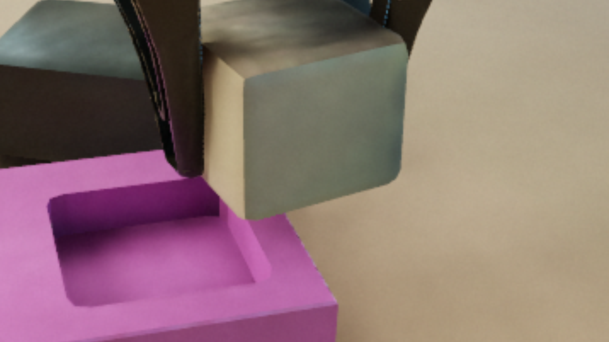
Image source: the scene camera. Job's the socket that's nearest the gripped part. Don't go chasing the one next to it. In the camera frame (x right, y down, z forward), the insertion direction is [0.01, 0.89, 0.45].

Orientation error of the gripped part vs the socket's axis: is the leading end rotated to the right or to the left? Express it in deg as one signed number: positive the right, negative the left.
2

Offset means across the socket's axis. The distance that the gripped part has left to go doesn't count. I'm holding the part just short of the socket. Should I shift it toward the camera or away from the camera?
I should shift it toward the camera.

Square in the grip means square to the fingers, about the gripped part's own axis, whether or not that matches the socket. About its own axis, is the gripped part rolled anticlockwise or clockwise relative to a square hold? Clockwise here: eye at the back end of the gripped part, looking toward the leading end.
Anticlockwise

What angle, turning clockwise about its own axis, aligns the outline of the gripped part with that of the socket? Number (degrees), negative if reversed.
10

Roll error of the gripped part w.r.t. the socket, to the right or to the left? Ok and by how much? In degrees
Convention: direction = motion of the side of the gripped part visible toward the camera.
10° right

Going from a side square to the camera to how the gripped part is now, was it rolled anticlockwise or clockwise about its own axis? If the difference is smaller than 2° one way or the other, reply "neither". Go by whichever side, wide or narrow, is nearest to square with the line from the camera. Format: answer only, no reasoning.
Anticlockwise

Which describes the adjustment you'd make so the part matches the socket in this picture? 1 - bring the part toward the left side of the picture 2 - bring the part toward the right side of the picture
1

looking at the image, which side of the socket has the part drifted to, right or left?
right
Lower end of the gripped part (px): (281, 166)
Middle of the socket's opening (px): (153, 235)
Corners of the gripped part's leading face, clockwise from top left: (171, 148), (313, 113), (400, 185), (244, 228)
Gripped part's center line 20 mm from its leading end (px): (282, 86)
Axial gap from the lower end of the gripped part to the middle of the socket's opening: 14 mm
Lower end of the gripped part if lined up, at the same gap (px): (152, 183)
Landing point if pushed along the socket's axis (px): (279, 217)
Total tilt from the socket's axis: 2°
